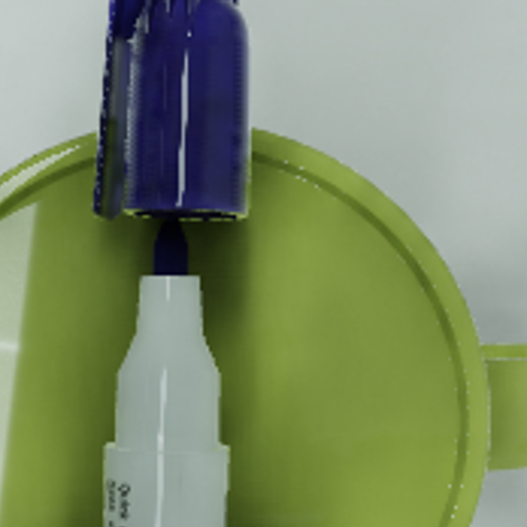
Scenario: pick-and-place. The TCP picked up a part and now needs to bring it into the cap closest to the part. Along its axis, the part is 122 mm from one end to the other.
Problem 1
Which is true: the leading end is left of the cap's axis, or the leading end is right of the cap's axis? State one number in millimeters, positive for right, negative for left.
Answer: -1.8

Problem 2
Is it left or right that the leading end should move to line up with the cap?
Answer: Right

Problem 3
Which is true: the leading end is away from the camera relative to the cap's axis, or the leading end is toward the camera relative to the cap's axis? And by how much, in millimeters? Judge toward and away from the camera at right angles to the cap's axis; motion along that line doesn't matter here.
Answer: Hard to tell from this view: somewhere between 6.0 mm toward and 12.0 mm away. I'd look again from closer, or from another side.

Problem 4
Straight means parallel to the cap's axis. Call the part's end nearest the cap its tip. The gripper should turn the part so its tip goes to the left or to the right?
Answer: So the tip goes to the right.

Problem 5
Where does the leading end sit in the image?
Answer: (171, 216)

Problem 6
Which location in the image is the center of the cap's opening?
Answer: (185, 214)

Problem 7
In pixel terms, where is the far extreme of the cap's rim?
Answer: (185, 219)

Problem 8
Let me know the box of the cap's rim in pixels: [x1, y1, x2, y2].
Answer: [133, 209, 238, 219]

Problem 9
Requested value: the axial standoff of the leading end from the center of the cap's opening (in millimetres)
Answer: 0.4

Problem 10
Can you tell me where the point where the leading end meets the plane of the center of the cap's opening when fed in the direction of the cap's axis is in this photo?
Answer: (171, 214)

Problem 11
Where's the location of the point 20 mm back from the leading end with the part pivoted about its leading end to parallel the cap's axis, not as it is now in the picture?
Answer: (163, 377)
